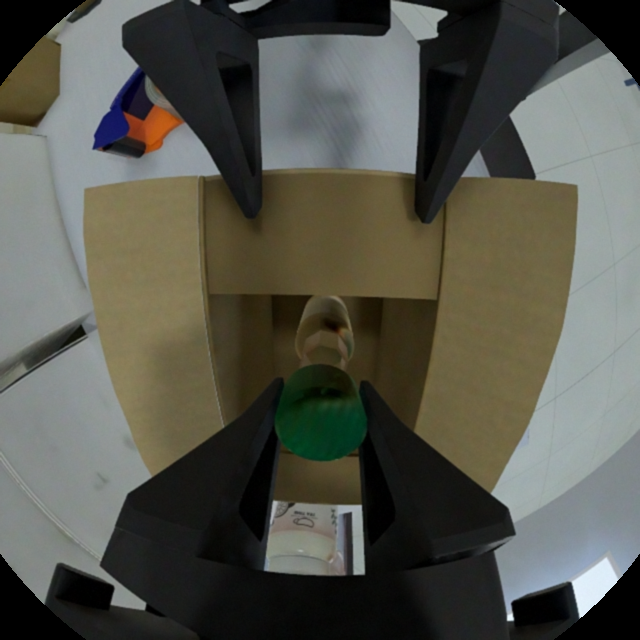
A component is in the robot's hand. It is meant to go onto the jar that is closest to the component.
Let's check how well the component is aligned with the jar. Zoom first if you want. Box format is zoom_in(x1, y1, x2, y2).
zoom_in(210, 290, 400, 480)
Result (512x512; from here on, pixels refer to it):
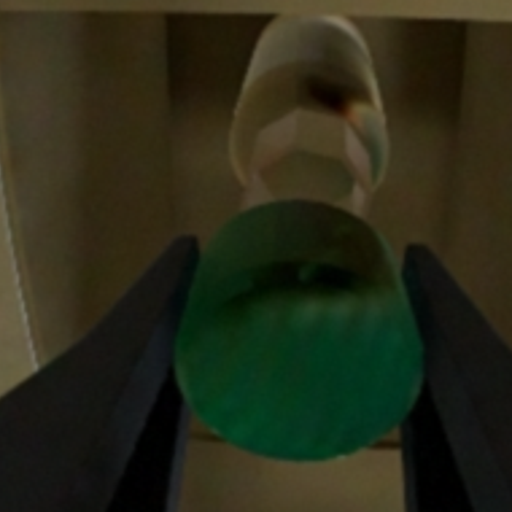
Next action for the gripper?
Tilt the component's back end 8 deg further from the camera, pivoting on its leading end. Move the component 4 mm further from the camera. Then guide it straight on.
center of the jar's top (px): (305, 204)
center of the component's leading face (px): (298, 294)
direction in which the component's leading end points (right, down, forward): [0.02, -0.19, 0.98]
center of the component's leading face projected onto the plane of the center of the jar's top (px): (307, 187)
